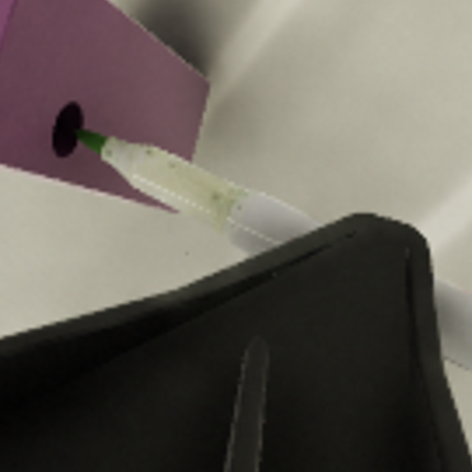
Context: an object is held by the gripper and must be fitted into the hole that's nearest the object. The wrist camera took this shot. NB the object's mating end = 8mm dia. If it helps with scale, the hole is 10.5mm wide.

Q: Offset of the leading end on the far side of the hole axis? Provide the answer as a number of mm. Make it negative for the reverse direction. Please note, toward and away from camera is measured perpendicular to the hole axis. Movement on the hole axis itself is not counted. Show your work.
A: Leading end at [76, 132], hole at [68, 129]
Gap along the axis ≈ 0.6 mm
Pushed straight in, it lands at [74, 131]
Its miss has a component of 6.4 px farther from the camera
Scale that way ≈ 2.65 px/mm
Offset = 6.4 / 2.65 = 2.4 mm
Answer: 2.4

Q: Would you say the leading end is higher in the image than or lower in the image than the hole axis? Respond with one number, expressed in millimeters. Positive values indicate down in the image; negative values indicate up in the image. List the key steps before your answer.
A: Leading end at [76, 132], hole at [68, 129]
Gap along the axis ≈ 0.6 mm
Pushed straight in, it lands at [74, 131]
Its miss has a component of 0.5 px down in the image
Scale that way ≈ 5.44 px/mm
Offset = 0.5 / 5.44 = 0.1 mm
Answer: 0.1

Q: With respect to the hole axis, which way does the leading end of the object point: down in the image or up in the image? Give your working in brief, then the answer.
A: Leading end at [76, 132]
50 mm back along its center line: [316, 254]
If it were straight, that would be at [336, 185]
The difference has a component of 71.1 px down in the image
At about 6.14 px/mm, that's 71.1 / 6.14 = 11.6 mm
Its back end leans asin(11.6 / 50) = 13° that way, so its leading end points up in the image
Answer: up
